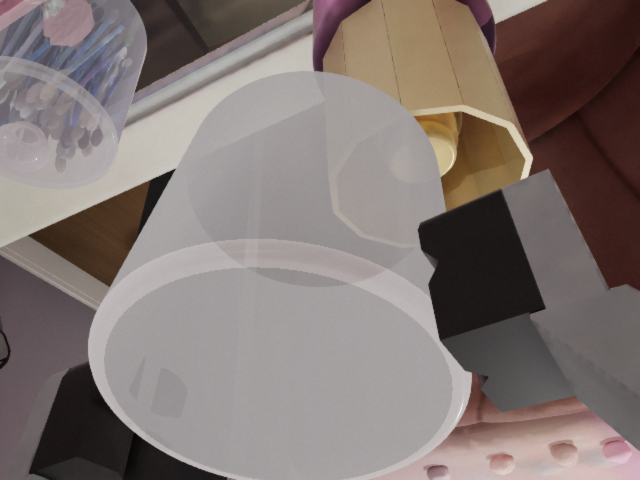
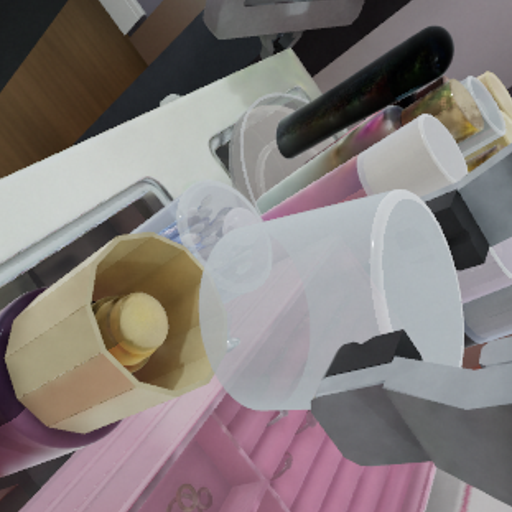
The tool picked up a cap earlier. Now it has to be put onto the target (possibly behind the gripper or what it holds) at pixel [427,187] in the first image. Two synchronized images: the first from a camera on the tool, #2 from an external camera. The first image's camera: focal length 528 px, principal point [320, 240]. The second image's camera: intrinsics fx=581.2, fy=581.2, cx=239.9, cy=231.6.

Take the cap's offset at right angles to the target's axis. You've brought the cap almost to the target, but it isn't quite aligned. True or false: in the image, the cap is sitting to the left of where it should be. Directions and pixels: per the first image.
True
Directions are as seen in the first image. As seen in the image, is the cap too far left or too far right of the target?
Too far left
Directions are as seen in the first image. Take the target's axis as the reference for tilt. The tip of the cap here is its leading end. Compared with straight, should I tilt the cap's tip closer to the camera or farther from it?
Closer to the camera.
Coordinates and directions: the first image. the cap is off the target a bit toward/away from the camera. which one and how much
toward, 11 mm
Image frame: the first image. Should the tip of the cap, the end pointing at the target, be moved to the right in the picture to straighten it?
No
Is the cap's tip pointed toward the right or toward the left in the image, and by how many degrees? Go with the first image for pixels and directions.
Toward the right, 3°
